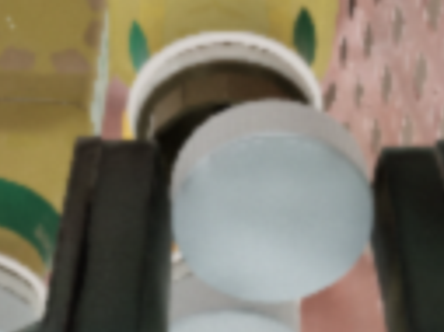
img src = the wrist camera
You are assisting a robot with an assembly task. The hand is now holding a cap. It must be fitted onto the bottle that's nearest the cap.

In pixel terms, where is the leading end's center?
[270, 187]

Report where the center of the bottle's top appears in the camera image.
[228, 161]

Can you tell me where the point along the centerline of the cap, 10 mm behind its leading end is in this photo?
[273, 215]

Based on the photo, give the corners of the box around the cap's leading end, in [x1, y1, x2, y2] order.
[171, 99, 368, 267]

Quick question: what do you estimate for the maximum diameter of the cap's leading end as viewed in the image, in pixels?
197 px

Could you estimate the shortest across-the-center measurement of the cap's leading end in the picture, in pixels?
167 px

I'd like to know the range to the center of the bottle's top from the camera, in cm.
18.0 cm

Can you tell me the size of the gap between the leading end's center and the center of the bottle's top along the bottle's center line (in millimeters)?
8.5 mm

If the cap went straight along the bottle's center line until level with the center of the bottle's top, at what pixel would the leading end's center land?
[268, 158]

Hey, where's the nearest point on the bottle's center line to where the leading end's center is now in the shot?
[229, 190]

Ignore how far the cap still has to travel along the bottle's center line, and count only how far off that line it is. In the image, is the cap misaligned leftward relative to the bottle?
No

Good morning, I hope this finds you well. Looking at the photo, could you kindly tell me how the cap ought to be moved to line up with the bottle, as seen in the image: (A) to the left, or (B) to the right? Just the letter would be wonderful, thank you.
A

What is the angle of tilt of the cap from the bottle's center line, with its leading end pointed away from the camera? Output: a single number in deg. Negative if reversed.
13

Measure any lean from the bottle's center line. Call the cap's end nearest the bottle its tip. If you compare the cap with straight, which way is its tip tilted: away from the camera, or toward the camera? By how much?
Away from the camera, 13 degrees
